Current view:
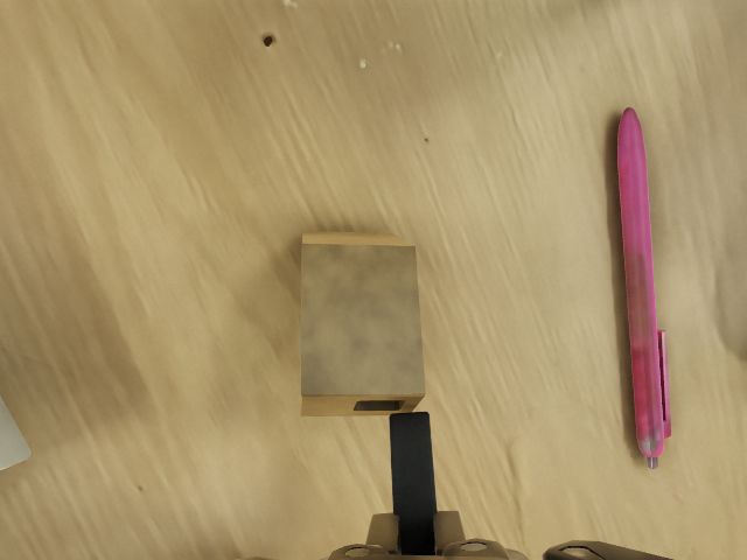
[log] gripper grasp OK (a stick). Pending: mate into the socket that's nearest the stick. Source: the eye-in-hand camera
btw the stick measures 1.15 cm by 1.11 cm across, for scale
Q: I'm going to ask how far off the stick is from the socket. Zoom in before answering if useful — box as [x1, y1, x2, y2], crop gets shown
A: [300, 360, 500, 560]
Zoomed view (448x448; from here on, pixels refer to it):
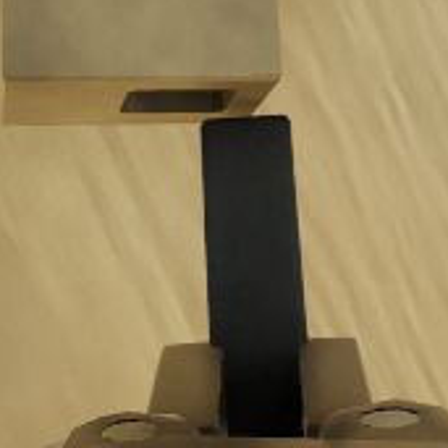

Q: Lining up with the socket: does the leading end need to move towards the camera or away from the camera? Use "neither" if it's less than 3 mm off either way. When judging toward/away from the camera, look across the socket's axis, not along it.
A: towards

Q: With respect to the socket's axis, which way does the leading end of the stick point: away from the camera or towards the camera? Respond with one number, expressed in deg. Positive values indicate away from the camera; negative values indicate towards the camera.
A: 6

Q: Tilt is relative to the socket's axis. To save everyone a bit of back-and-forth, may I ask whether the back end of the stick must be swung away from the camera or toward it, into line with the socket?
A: Away

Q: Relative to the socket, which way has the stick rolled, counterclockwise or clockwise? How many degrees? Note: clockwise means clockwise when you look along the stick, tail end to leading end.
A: 12° counterclockwise

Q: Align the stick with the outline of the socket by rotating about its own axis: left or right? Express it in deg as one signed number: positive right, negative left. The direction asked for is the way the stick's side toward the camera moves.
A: 12

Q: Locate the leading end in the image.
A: x=246, y=126

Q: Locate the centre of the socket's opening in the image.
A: x=176, y=101

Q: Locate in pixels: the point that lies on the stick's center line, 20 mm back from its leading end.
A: x=256, y=291

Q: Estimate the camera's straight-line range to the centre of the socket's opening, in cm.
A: 17.6 cm

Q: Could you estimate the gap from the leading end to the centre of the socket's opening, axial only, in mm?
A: 2.5

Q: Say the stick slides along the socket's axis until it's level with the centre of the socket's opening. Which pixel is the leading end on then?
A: x=245, y=107

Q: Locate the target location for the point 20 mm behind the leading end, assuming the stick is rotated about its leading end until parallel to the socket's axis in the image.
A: x=256, y=293
